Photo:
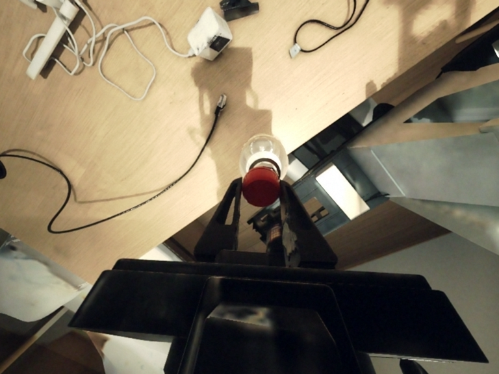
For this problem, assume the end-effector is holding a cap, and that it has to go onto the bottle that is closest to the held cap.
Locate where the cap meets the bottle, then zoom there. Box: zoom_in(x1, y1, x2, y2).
zoom_in(200, 140, 300, 240)
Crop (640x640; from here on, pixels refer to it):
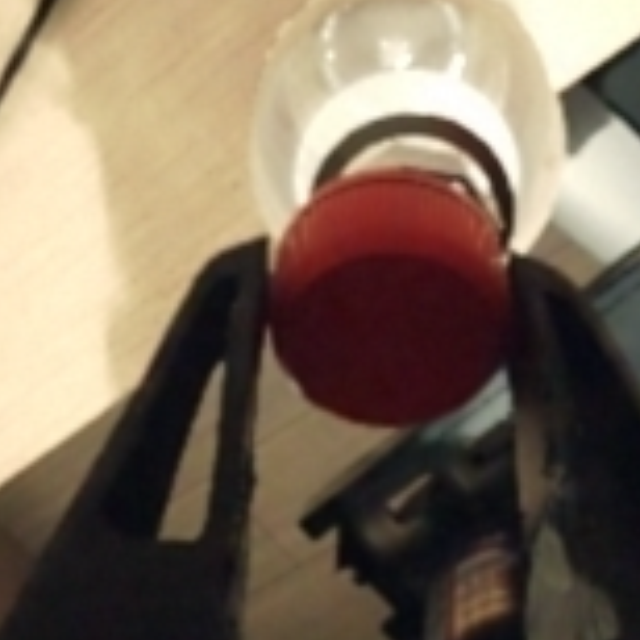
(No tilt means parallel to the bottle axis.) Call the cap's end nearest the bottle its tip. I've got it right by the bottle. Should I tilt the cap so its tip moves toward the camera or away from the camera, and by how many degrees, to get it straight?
Tip away from the camera, 11.4°
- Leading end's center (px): (387, 269)
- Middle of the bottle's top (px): (413, 250)
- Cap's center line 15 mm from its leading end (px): (389, 334)
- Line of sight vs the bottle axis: 19.6 degrees
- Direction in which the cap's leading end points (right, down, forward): [0.05, -0.56, 0.83]
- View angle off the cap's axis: 32.1 degrees
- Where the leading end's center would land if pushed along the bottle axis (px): (387, 253)
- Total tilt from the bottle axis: 11.4 degrees
